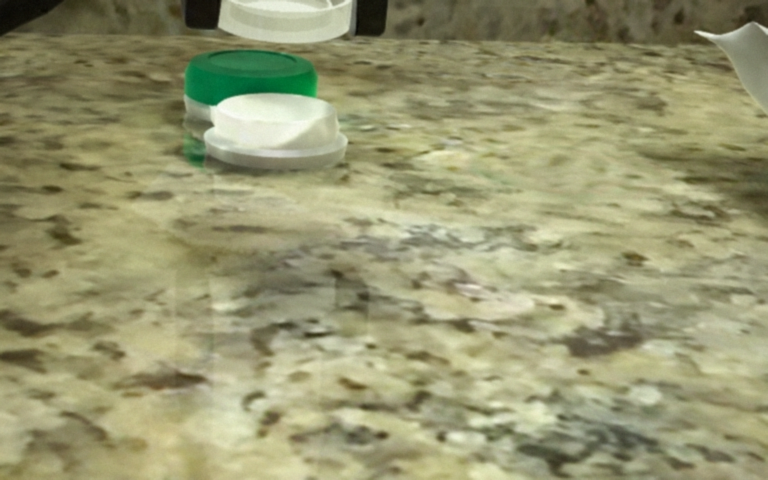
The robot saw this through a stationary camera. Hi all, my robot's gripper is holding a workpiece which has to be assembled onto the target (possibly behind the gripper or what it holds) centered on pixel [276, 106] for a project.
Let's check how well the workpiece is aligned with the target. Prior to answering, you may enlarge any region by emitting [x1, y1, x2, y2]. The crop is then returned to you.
[180, 0, 430, 250]
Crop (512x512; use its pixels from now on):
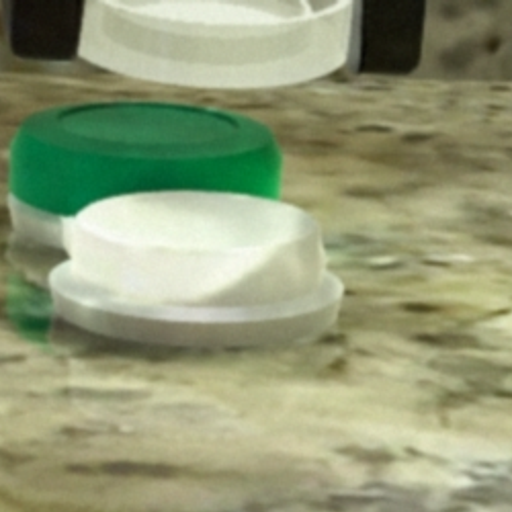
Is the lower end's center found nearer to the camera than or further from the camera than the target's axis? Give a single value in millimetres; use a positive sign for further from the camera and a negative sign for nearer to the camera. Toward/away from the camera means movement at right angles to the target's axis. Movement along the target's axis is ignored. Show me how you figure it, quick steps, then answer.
Lower end at [206, 41], target at [198, 218]
Gap along the axis ≈ 19.3 mm
Pushed straight on, it lands at [199, 214]
Its miss has a component of 4.0 px further from the camera
Scale that way ≈ 2.32 px/mm
Offset = 4.0 / 2.32 = 1.7 mm
Final answer: 1.7
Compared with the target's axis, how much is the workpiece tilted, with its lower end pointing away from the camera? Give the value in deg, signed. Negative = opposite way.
6
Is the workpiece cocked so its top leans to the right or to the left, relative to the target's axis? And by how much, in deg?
right, 1°
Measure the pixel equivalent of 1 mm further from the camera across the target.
2.3
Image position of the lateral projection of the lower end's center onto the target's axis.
[205, 44]
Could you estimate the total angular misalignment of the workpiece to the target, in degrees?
6°
